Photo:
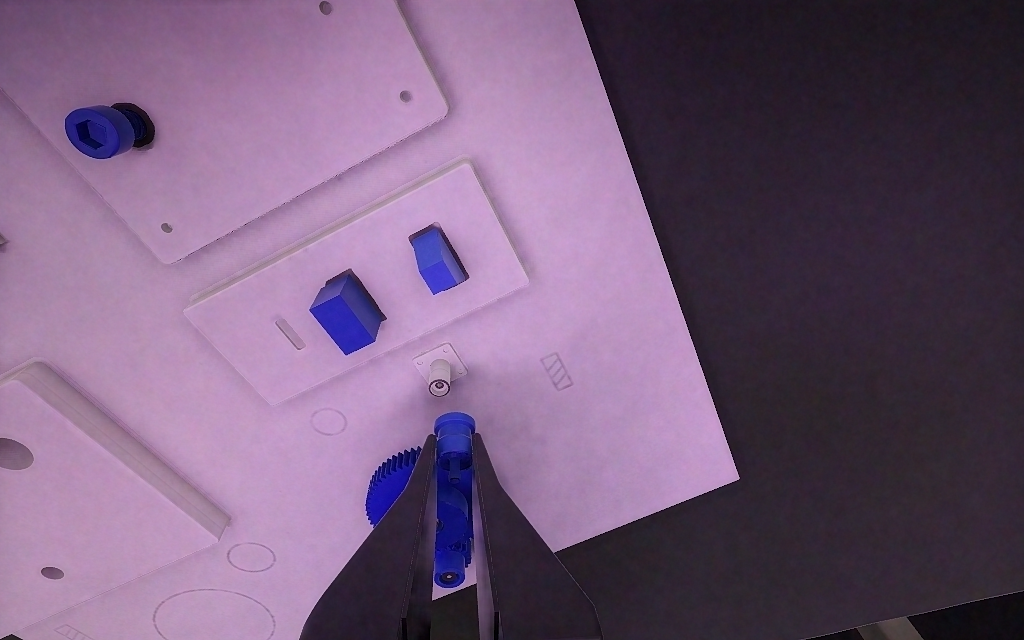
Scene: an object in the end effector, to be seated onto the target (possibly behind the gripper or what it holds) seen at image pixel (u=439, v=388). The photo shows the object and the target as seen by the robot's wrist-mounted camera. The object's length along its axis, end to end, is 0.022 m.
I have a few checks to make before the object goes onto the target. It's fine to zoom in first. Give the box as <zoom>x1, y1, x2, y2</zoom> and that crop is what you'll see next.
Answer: <zoom>360, 340, 530, 510</zoom>
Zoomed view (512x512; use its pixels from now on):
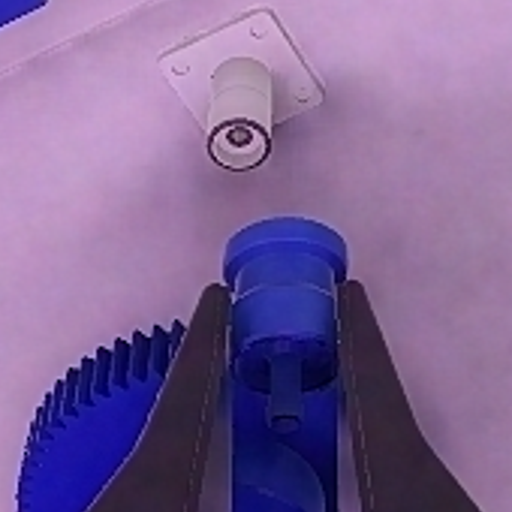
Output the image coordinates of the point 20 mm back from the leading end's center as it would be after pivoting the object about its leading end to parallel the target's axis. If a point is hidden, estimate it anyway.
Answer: (285, 374)
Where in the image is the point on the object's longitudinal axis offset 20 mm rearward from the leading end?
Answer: (285, 405)
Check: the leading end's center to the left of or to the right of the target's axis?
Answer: Right
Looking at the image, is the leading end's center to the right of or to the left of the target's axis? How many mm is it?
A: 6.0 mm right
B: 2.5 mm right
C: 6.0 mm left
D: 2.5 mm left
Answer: A
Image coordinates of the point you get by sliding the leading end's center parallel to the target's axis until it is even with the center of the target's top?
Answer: (285, 143)
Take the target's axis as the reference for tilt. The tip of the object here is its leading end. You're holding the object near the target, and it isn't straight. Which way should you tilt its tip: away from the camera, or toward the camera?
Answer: away
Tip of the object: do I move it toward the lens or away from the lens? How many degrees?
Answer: Away from the lens, 15°
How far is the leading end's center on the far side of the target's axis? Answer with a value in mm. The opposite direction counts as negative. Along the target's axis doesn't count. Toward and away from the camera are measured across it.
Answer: -0.6
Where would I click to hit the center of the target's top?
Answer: (239, 146)
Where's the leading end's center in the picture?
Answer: (285, 251)
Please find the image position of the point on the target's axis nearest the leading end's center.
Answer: (234, 255)
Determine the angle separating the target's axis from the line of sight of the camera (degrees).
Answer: 37°
